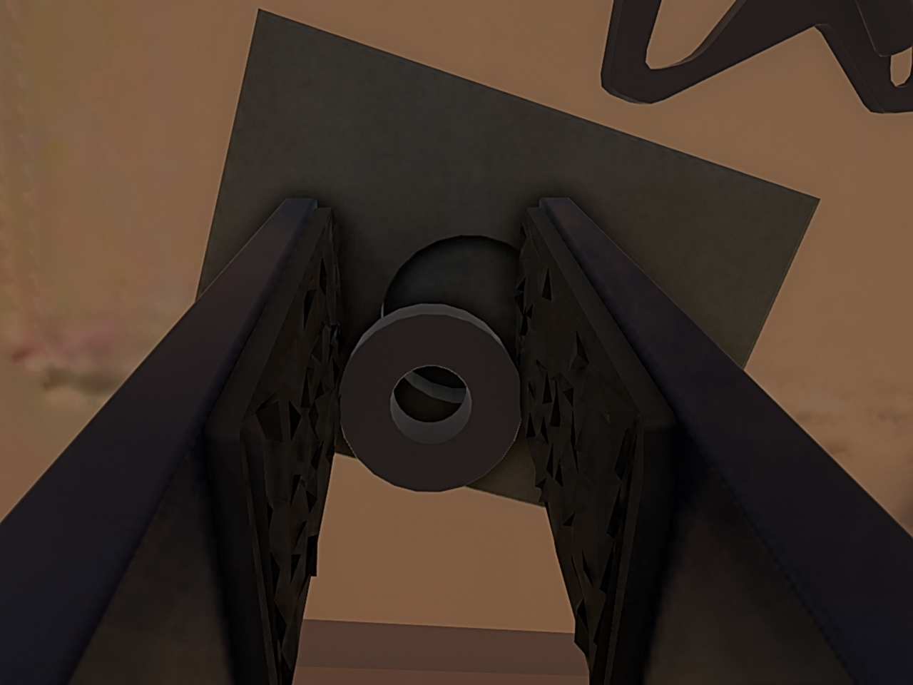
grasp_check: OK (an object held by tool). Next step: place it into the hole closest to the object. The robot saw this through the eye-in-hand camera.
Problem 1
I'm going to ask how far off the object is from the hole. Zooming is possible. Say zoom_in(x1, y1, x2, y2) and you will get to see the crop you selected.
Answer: zoom_in(200, 90, 700, 590)
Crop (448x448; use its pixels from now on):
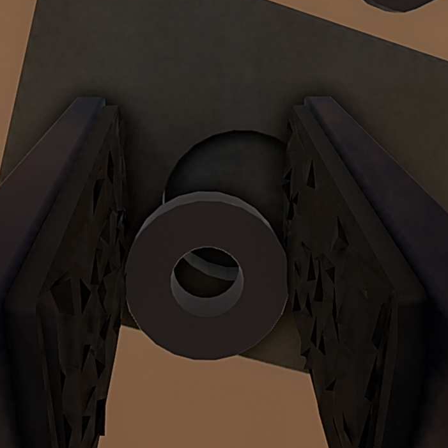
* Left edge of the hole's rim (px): (162, 218)
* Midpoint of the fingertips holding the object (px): (206, 190)
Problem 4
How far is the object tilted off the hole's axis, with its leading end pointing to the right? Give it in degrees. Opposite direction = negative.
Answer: -1
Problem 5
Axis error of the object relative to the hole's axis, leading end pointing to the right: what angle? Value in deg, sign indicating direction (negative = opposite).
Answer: -1
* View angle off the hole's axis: 16°
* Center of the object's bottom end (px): (206, 265)
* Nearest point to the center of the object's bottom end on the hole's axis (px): (242, 214)
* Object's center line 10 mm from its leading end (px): (207, 283)
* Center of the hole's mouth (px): (240, 208)
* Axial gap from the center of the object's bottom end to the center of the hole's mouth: 3.7 mm
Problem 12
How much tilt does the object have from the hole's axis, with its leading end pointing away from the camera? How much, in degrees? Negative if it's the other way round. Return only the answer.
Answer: 6
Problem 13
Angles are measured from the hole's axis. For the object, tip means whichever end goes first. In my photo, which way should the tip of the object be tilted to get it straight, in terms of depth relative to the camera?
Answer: Toward the camera
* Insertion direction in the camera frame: [-0.05, -0.29, 0.95]
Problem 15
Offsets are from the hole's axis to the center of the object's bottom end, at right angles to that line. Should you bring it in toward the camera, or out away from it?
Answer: In toward the camera
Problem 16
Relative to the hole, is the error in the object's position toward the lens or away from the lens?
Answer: Away from the lens
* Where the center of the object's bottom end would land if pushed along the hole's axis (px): (205, 257)
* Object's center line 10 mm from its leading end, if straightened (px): (207, 290)
